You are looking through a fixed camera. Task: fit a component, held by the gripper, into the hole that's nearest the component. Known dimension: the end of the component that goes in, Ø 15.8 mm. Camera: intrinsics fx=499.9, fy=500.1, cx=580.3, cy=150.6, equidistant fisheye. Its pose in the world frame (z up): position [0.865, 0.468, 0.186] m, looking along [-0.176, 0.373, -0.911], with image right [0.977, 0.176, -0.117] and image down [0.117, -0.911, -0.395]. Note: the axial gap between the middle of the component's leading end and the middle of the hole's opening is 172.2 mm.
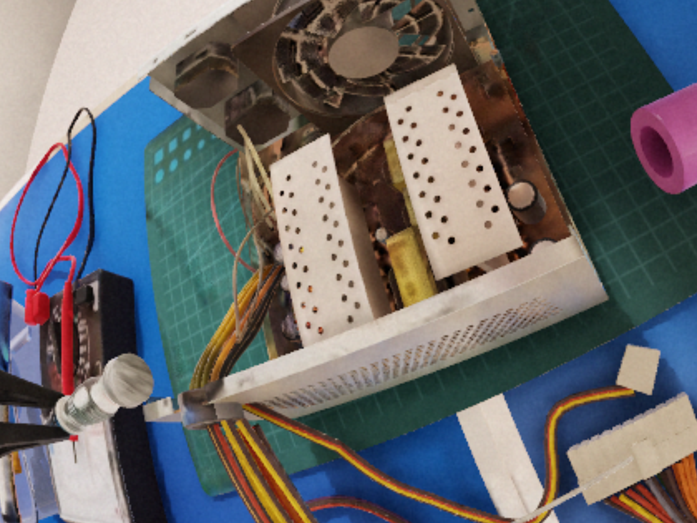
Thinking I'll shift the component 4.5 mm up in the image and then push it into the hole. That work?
Not yet. That move goes the wrong way. Tilt the component's rear end 2 degrees up in the image and 24 degrees closer to the camera, pivoting on its leading end. Move the component 4.5 mm down in the image. Then slide it straight in.
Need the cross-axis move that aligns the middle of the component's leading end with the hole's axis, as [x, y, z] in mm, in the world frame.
[2.4, -3.4, -1.8]
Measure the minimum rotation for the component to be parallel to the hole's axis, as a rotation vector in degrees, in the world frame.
[-14, 19, 7]
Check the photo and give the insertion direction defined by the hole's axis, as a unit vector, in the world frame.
[0.75, 0.63, -0.22]
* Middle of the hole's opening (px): (655, 152)
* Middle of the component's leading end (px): (133, 377)
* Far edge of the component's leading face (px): (151, 369)
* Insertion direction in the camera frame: [0.87, -0.40, 0.30]
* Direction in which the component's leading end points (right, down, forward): [0.87, -0.47, -0.11]
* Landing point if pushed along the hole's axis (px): (649, 138)
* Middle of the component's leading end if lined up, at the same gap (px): (140, 391)
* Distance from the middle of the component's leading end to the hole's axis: 4.5 mm
